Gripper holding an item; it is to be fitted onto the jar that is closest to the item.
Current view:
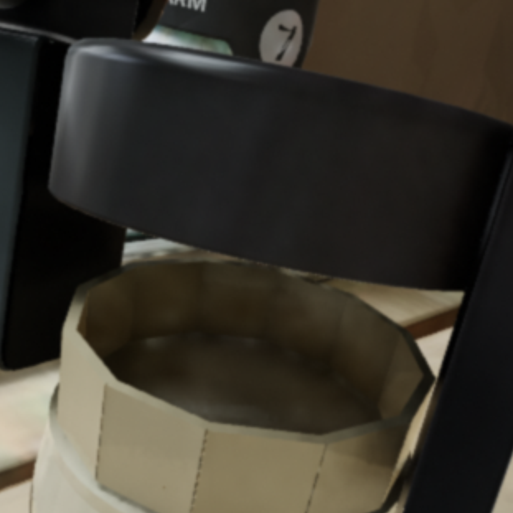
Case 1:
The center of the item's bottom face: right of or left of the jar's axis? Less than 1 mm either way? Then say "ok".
ok
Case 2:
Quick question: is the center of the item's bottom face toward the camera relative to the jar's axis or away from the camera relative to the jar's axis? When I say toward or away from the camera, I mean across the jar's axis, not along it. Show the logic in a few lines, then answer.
Lower end at (272, 234), jar at (250, 331)
Gap along the axis ≈ 11.2 mm
Pushed straight on, it lands at (253, 323)
Its miss has a component of 7.9 px away from the camera
Scale that way ≈ 3.77 px/mm
Offset = 7.9 / 3.77 = 2.1 mm
Answer: Away
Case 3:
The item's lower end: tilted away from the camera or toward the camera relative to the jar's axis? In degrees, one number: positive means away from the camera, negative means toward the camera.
-13
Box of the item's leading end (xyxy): [49, 186, 493, 297]
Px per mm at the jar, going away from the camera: 3.9
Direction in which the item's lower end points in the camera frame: [-0.21, 0.94, 0.28]
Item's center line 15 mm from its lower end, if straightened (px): (301, 95)
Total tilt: 13°
